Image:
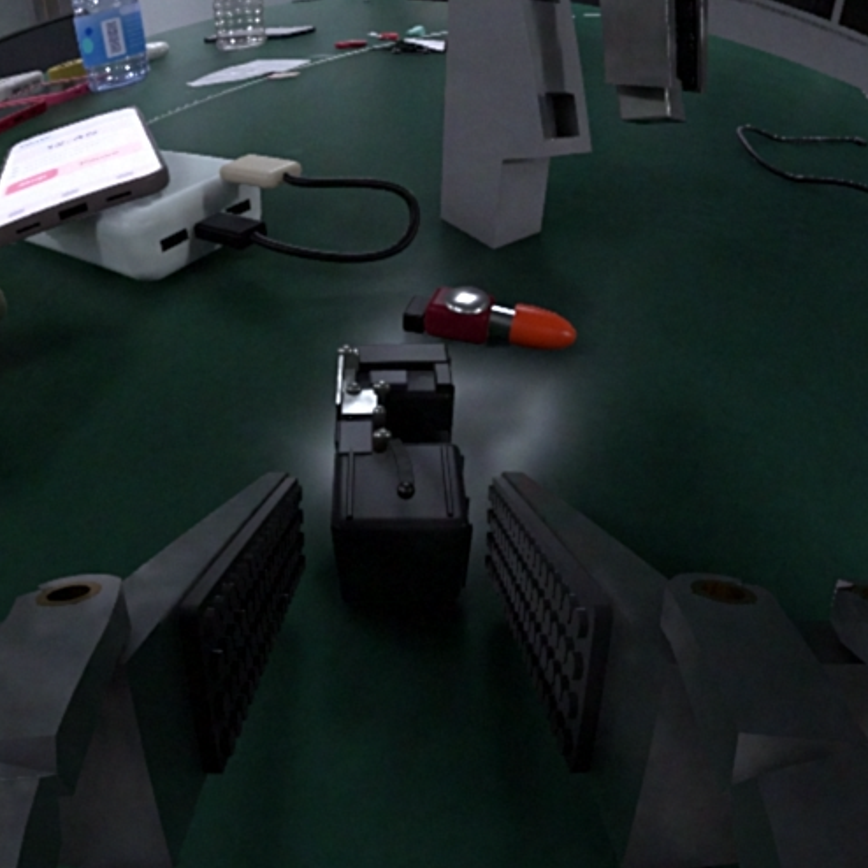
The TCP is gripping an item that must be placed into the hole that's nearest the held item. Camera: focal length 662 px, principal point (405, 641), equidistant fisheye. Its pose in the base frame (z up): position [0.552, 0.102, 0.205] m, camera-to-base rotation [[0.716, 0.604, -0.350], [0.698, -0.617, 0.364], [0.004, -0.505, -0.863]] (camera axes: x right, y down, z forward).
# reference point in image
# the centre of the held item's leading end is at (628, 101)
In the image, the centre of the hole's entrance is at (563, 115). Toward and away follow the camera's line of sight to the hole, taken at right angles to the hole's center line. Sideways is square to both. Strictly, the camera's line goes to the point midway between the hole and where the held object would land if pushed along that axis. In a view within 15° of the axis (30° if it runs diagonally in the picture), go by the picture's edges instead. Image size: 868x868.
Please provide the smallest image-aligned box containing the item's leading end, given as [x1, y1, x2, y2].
[613, 77, 641, 125]
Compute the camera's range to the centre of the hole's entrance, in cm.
26.4 cm
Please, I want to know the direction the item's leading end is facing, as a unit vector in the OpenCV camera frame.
[-0.71, -0.31, 0.63]
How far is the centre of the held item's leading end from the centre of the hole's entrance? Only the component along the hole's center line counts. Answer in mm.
30 mm
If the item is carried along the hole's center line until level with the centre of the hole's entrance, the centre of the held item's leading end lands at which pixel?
(553, 105)
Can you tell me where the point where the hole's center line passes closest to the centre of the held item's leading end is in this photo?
(636, 112)
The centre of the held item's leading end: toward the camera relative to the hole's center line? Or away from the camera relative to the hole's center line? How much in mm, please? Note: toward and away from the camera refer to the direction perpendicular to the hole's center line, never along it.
toward, 5 mm
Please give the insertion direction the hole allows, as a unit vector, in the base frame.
[-0.95, 0.00, -0.33]
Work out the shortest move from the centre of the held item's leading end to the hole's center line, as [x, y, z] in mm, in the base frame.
[1.3, 4.9, -3.9]
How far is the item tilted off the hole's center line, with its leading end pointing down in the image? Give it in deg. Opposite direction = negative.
4
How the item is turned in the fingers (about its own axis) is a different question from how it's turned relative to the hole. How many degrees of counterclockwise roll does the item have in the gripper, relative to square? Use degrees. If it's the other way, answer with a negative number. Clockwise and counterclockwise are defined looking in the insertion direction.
-5
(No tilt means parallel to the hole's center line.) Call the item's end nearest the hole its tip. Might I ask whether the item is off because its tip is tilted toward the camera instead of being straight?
Yes
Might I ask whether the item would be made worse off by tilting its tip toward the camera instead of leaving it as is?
Yes
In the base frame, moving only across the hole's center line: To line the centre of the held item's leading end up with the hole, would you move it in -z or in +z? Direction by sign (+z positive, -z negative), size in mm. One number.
-4
